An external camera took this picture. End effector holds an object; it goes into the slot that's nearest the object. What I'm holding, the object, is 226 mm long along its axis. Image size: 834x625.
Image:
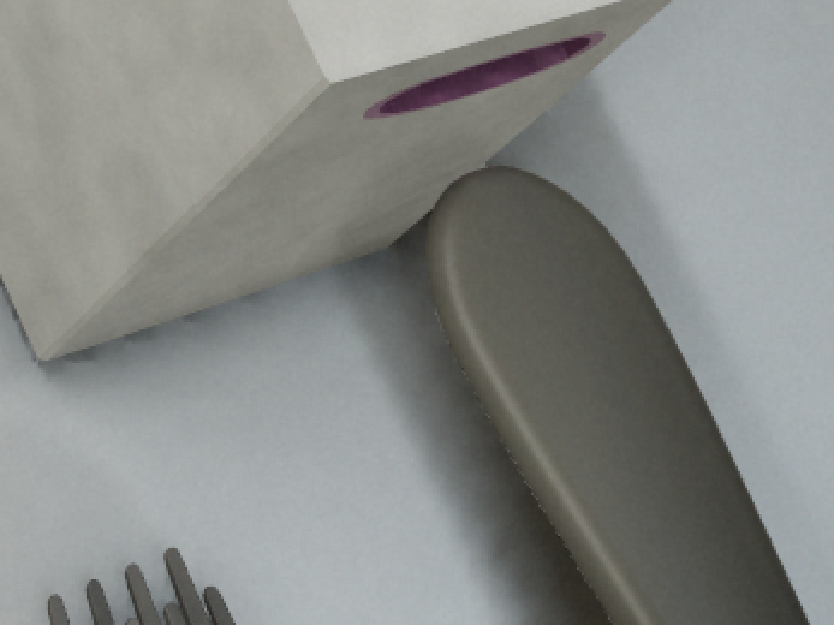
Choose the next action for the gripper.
Shift the object 4.4 mm right. Then guide it straight in.

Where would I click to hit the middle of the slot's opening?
(485, 76)

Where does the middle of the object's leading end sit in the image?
(471, 171)

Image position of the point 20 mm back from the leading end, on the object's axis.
(585, 392)

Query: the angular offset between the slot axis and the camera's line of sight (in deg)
77°

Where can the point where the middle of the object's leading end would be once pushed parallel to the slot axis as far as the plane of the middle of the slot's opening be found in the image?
(435, 99)
